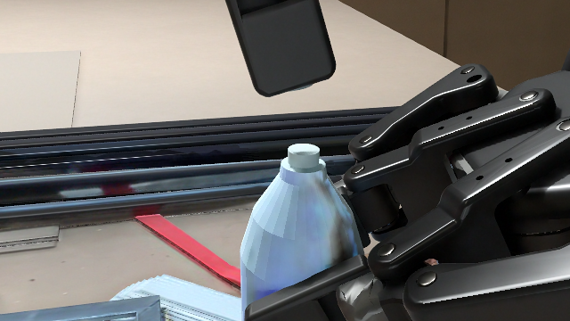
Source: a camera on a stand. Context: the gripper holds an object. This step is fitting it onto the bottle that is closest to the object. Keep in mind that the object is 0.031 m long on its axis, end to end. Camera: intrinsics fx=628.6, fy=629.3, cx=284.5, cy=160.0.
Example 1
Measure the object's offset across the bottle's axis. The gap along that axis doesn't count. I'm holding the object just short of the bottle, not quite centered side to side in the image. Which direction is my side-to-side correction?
Rightward.
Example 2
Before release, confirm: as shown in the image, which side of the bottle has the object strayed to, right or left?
Left
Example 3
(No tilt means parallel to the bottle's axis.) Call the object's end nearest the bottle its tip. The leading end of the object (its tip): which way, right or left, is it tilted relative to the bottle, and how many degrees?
Right, 7.7°
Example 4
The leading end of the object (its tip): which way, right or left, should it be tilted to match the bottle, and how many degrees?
Left, 7.7°
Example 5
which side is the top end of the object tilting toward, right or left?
left
